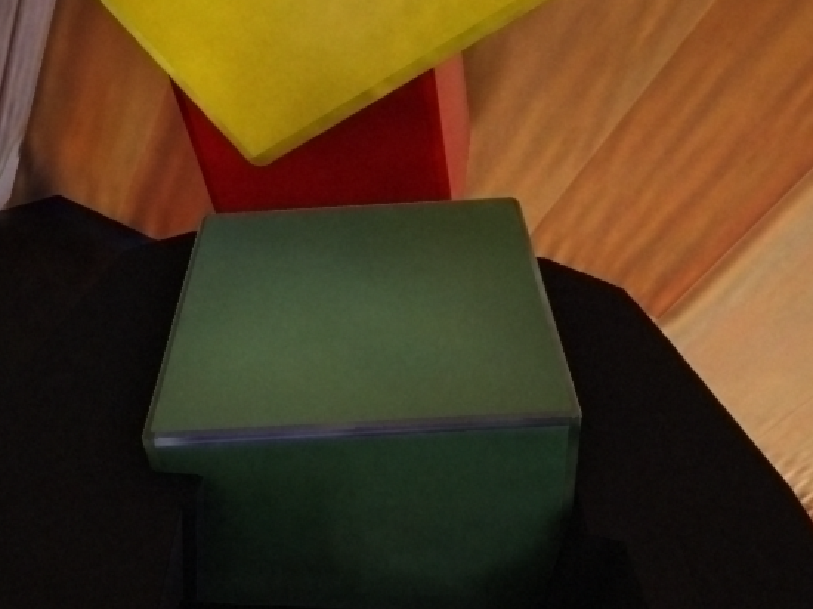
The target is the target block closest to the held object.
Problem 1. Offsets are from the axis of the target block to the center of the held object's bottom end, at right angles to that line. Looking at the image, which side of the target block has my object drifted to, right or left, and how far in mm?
Right, 9.7 mm
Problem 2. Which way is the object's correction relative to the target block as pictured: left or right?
Left
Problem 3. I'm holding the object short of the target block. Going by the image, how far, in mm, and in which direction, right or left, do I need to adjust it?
9.7 mm, left
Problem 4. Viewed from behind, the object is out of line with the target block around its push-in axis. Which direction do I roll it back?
Counterclockwise
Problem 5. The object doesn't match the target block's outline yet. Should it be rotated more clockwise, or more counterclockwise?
It should be rotated more counterclockwise.
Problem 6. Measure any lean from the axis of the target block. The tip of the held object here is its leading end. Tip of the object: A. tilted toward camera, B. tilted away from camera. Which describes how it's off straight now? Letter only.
B
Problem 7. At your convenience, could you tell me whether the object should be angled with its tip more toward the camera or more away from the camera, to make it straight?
Toward
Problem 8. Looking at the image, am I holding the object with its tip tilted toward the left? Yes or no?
Yes
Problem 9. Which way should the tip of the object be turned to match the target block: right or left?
Right
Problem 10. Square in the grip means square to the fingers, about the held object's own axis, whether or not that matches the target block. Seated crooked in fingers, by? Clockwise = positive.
-10°
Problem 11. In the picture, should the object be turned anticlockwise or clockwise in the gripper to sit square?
clockwise
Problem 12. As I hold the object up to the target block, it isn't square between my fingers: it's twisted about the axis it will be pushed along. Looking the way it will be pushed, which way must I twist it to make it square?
Clockwise
